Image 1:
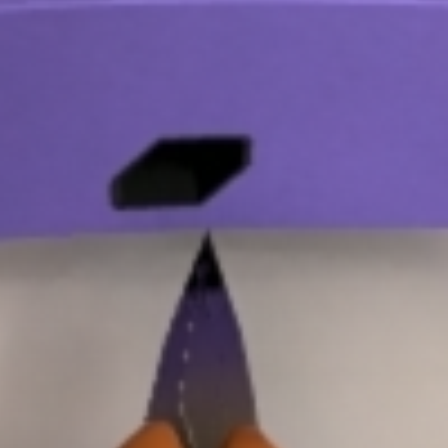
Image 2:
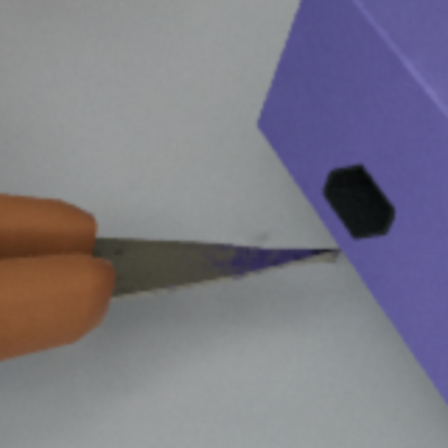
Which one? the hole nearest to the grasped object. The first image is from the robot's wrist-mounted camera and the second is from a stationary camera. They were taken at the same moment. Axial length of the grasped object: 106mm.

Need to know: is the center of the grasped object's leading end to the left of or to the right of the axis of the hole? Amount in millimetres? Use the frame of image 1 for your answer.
1.5 mm right
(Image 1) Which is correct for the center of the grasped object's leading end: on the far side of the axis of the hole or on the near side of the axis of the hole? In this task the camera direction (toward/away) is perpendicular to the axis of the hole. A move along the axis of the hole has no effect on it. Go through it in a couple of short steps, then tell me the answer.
Image 1: leading end at (205, 233), hole at (180, 172)
Image 2: leading end at (338, 255), hole at (357, 201)
Let g be the gap along the axis, d the offset away from image 1's camera, and s the offset to the right in image 1
s ≈ 1.5 mm
In image 1 it looks 5.8 mm out along the axis: 0.61 g + 0.79 d - 0.01 s = 5.8
In image 2 it looks 5.7 mm across the axis (down is positive): 0.79 d + 0.61 s = 5.7
Solving: g = 1.7 mm, d = 6.1 mm
So: Far side
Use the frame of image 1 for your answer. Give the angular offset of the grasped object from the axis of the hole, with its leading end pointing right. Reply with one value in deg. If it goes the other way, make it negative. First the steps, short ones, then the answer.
Leading end at (205, 233)
20 mm back along its center line: (202, 390)
If it were straight, that would be at (227, 389)
The difference has a component of 25.4 px left
At about 12.41 px/mm, that's 25.4 / 12.41 = 2.0 mm
Its tail end leans asin(2.0 / 20) = 6° that way, so its leading end points right
So: 6
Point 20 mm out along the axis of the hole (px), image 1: (200, 325)
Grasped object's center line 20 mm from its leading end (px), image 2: (163, 265)
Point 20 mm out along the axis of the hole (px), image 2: (191, 219)
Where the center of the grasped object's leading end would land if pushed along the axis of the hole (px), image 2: (350, 253)
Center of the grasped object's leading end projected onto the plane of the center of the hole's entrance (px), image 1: (203, 221)
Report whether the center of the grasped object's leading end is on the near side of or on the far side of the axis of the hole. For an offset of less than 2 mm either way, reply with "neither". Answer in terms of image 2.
Far side
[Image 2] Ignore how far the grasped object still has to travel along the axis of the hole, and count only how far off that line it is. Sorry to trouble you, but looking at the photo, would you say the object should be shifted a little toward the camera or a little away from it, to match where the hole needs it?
toward
